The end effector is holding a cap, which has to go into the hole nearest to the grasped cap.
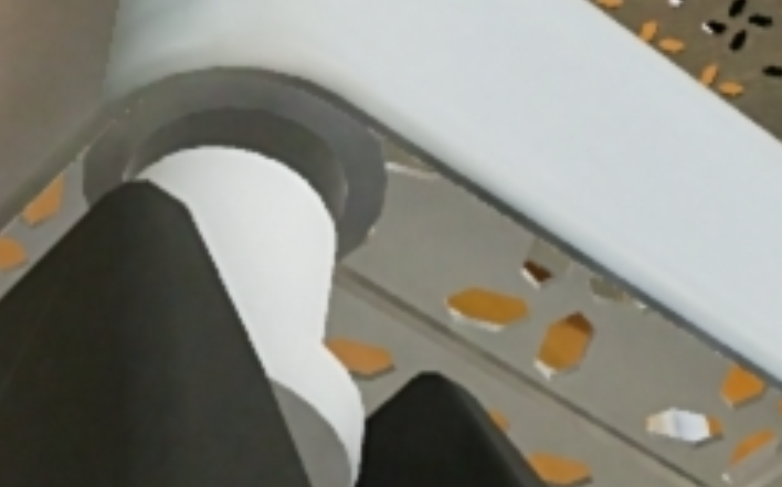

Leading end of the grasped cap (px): (230, 215)
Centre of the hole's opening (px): (234, 191)
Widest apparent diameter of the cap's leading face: 216 px
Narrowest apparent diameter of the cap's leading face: 142 px
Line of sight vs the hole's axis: 46 degrees
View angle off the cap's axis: 51 degrees
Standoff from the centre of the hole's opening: 0.0026 m
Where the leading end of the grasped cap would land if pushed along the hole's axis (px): (232, 184)
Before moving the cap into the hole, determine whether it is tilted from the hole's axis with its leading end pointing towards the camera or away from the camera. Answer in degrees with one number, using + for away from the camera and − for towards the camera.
-4
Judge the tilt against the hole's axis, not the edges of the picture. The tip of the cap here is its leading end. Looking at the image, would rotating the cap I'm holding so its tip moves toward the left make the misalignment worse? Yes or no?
No
